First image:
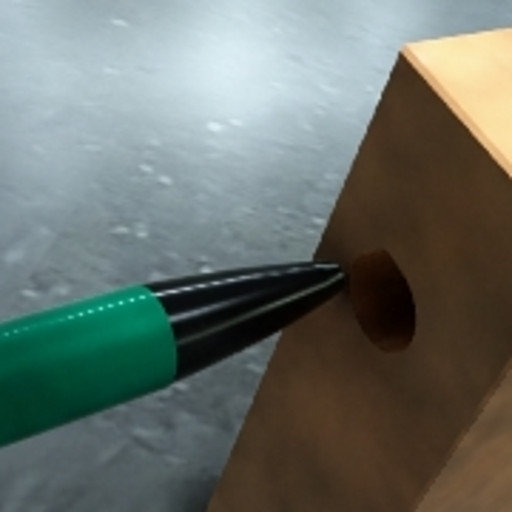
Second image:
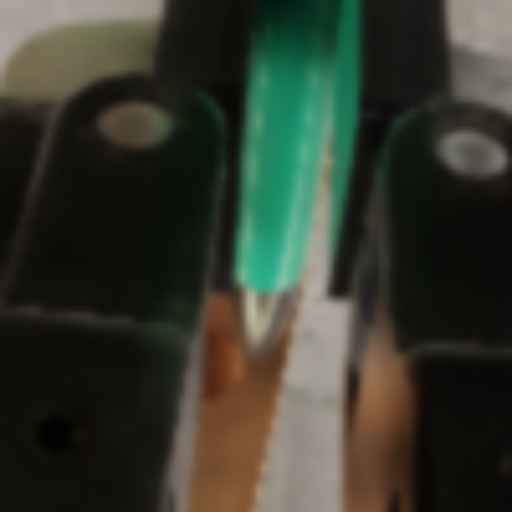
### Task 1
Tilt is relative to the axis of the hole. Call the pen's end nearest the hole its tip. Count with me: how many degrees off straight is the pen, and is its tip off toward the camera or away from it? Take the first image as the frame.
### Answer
3 degrees, away from the camera.
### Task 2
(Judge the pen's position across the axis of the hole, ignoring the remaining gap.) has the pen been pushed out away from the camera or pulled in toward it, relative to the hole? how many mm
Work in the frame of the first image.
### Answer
pushed out away from the camera, 6.1 mm
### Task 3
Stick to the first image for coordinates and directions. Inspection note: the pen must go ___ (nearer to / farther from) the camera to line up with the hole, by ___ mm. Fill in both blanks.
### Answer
Nearer to, 6.1 mm
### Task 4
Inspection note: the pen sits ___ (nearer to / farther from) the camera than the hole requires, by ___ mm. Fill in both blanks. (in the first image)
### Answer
Farther from, 6.1 mm
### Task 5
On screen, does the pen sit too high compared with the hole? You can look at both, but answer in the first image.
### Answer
Yes
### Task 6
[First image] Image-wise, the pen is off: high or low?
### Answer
High
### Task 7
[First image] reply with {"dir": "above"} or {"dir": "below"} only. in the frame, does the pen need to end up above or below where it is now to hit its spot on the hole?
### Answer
{"dir": "below"}
